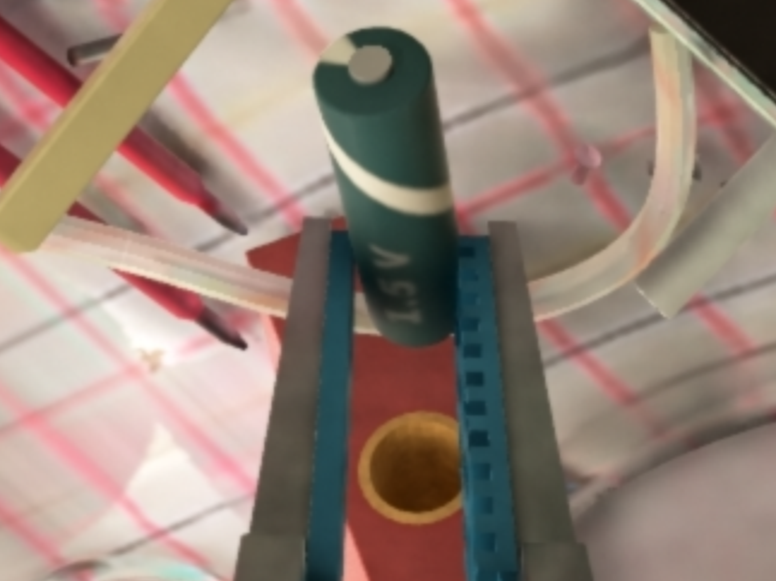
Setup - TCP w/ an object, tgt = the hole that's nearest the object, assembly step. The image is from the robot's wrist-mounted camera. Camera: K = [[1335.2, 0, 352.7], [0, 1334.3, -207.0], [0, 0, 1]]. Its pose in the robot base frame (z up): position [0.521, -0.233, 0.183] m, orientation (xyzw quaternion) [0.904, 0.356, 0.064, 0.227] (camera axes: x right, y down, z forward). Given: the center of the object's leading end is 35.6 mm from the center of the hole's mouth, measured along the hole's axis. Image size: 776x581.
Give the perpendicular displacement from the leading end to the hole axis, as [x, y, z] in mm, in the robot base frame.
[-2.7, -3.3, -2.3]

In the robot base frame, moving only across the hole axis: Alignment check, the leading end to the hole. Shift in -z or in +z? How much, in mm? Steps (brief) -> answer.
Move right ≈ -3.8 mm, along [0.63, 0.76, -0.15]
Move away from the camera ≈ 2.9 mm, along [-0.10, -0.12, -0.99]
z: -3.8 × -0.15 + 2.9 × -0.99 = -2.3 mm
Final answer: 2.3 mm -z

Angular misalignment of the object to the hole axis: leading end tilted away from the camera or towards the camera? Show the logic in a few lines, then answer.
If it were straight, the object would be seen about 43° from end-on
It's seen about 32° from end-on
Its tail end leans 43 - 32 = 11° towards the camera, so its leading end points away from the camera
Final answer: Away

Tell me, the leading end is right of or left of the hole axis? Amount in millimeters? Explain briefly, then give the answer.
Leading end at x=418, y=302, hole at x=419, y=465
Gap along the axis ≈ 35.6 mm
Pushed straight in, it lands at x=448, y=478
Its miss has a component of 26.5 px right
Scale that way ≈ 6.92 px/mm
Offset = 26.5 / 6.92 = 3.8 mm
Final answer: 3.8 mm right

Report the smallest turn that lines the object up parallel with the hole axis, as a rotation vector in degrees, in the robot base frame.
[-7, -8, 0]

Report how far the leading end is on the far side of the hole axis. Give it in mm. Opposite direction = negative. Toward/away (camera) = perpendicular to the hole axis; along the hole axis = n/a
-2.9

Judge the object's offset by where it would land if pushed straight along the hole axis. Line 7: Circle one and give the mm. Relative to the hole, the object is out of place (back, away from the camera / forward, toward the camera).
Forward, toward the camera, 2.9 mm
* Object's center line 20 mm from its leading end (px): x=400, y=211
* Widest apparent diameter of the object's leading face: 103 px
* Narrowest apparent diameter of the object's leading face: 93 px
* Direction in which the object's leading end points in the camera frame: [0.14, 0.79, 0.60]
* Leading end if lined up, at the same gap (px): x=387, y=290
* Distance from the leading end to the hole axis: 4.8 mm
